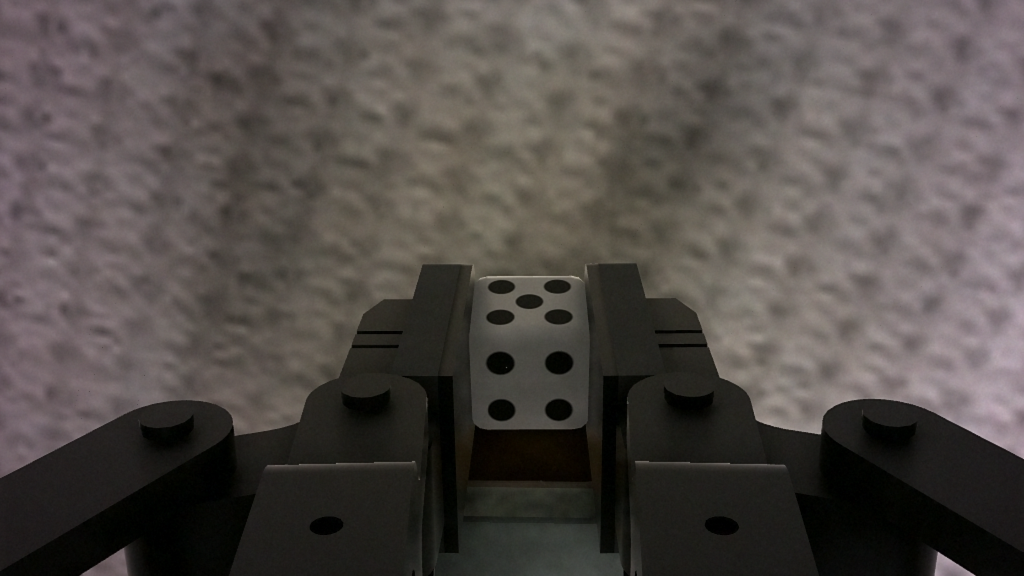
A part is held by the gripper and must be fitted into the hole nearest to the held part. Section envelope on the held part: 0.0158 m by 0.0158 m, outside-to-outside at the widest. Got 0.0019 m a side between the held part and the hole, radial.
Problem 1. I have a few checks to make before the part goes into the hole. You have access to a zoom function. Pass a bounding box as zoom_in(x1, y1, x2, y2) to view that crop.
zoom_in(330, 210, 650, 530)
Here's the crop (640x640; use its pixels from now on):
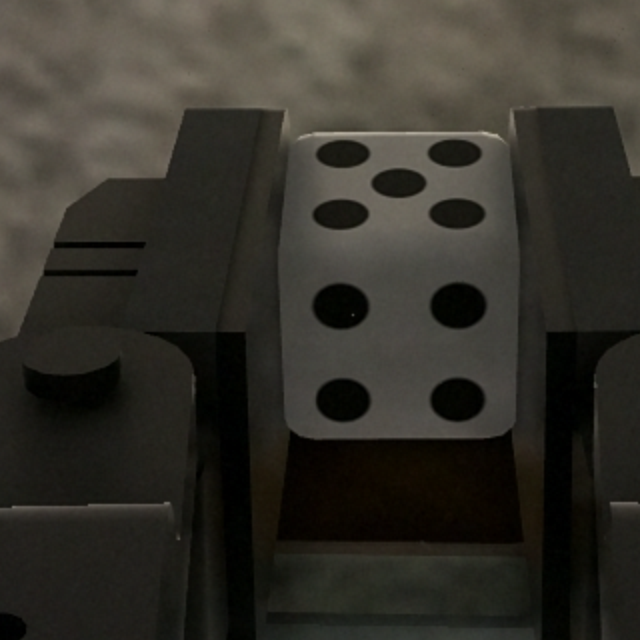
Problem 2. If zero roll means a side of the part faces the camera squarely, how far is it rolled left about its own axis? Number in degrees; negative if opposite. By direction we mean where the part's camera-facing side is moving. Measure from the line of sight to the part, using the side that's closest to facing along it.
0
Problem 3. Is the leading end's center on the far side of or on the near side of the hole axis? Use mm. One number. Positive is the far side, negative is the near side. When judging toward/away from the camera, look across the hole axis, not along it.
+4.3
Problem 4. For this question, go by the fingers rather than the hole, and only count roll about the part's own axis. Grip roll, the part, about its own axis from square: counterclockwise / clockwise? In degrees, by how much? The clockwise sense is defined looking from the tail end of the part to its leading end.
0 degrees
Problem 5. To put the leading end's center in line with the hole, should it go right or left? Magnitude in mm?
0.3 mm left
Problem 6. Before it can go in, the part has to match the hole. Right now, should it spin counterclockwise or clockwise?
clockwise
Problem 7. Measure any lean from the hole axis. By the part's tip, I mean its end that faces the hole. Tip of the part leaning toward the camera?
No
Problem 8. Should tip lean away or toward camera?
toward
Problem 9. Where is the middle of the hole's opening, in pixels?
(396, 477)
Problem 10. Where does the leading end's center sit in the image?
(400, 378)
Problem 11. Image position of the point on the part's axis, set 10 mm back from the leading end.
(399, 257)
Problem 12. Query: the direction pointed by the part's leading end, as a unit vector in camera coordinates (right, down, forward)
[0.02, 0.85, 0.52]
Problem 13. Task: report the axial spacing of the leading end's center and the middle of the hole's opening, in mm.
5.4
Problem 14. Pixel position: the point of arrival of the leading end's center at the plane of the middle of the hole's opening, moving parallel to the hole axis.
(401, 451)
